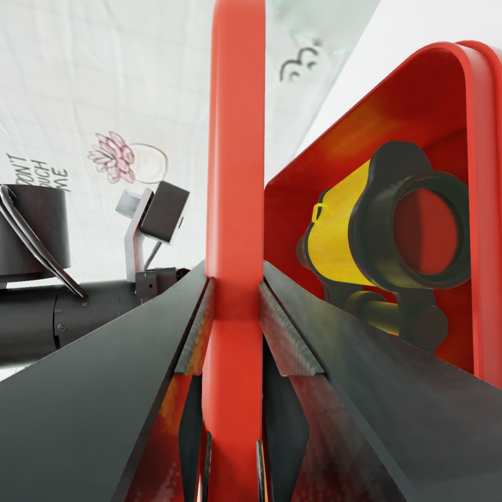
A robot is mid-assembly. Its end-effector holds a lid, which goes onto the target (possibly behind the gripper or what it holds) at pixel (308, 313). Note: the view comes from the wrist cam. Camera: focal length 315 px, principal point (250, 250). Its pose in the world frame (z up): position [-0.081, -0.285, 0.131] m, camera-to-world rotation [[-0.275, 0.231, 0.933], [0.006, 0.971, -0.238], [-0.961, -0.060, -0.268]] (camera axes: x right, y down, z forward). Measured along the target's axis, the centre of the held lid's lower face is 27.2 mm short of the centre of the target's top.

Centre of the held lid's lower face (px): (251, 293)
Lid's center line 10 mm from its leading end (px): (232, 293)
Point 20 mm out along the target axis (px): (270, 312)
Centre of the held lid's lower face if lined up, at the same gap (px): (256, 312)
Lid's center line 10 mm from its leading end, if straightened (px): (232, 293)
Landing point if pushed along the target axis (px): (301, 294)

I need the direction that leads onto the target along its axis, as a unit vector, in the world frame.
[0.00, 0.00, -1.00]

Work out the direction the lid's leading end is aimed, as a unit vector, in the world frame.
[-0.25, 0.01, -0.97]

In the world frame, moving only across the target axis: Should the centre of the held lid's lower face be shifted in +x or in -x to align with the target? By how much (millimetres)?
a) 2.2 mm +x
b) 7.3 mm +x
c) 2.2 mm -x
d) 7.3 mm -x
d

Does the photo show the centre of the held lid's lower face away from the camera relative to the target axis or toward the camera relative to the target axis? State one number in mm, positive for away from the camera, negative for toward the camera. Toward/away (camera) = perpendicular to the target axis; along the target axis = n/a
8.1

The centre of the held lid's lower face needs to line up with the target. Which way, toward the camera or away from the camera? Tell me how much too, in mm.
Toward, 8.1 mm

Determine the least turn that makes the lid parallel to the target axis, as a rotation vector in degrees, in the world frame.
[-1, -15, 0]

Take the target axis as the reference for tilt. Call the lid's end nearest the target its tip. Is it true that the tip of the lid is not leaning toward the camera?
No

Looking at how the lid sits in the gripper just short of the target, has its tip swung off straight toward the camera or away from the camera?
Its tip has swung 15° toward the camera.
